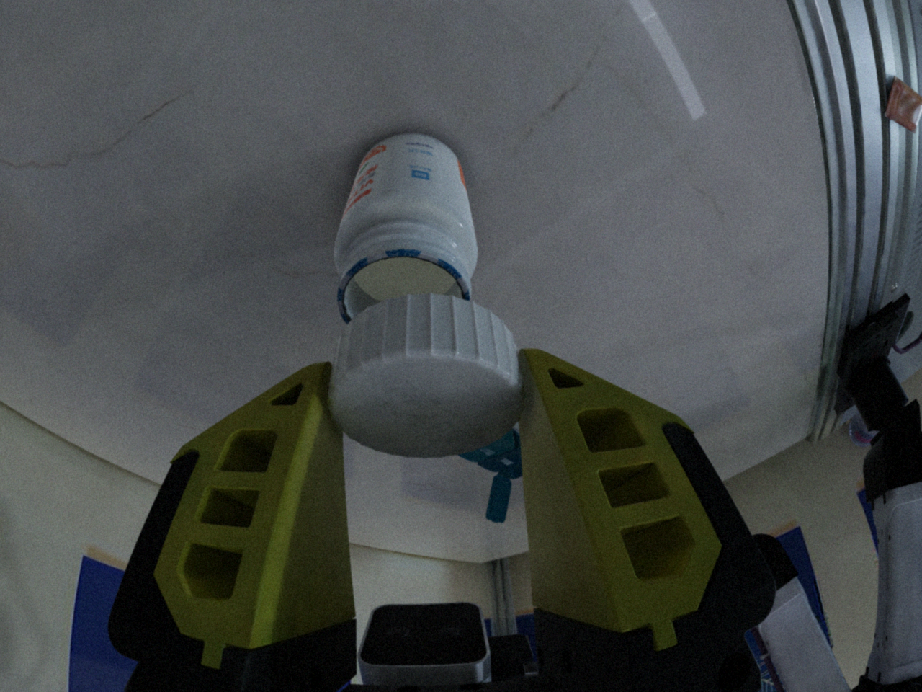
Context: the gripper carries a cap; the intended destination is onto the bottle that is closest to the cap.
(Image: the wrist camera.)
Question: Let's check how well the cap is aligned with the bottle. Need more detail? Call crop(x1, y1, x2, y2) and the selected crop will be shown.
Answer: crop(300, 190, 640, 530)
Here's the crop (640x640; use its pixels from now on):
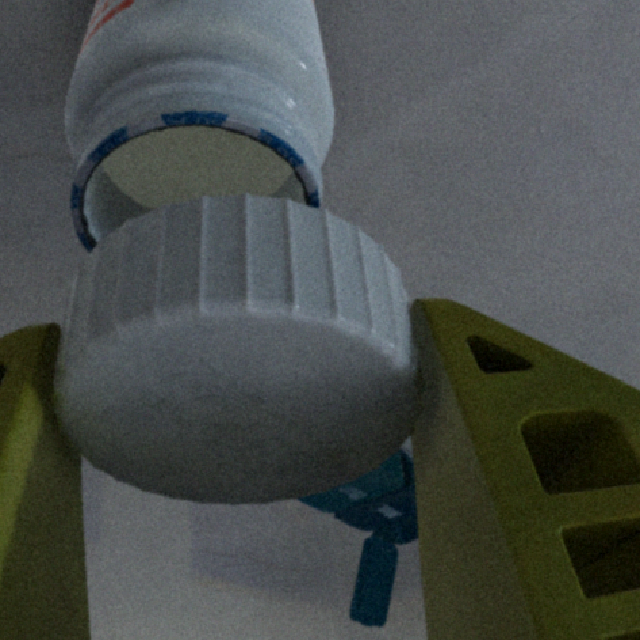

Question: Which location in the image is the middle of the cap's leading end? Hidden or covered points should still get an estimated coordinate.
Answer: [237, 321]

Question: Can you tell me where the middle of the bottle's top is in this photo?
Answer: [194, 218]

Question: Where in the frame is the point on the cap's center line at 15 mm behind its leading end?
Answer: [238, 426]

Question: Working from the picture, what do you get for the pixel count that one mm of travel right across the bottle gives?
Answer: 7.1

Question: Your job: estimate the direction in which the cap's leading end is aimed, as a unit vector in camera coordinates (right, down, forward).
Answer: [-0.07, -0.75, 0.66]

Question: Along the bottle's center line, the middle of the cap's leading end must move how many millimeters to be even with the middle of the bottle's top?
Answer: 19.1 mm

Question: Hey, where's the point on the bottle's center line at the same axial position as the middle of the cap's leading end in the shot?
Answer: [191, 325]

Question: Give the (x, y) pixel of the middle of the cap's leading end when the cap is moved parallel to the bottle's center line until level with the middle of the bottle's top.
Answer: [234, 214]

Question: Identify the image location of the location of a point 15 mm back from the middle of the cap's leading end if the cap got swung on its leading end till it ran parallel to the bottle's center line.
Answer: [240, 427]

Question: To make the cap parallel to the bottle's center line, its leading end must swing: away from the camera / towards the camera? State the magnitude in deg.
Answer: Towards, 1°

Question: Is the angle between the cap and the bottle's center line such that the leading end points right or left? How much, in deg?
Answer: Right, 1°

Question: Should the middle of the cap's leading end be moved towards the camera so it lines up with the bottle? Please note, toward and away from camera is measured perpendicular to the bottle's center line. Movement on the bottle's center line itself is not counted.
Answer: No

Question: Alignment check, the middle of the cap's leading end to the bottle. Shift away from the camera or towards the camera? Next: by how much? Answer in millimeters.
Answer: Away, 0.8 mm

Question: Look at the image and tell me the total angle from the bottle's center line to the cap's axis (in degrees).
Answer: 1°
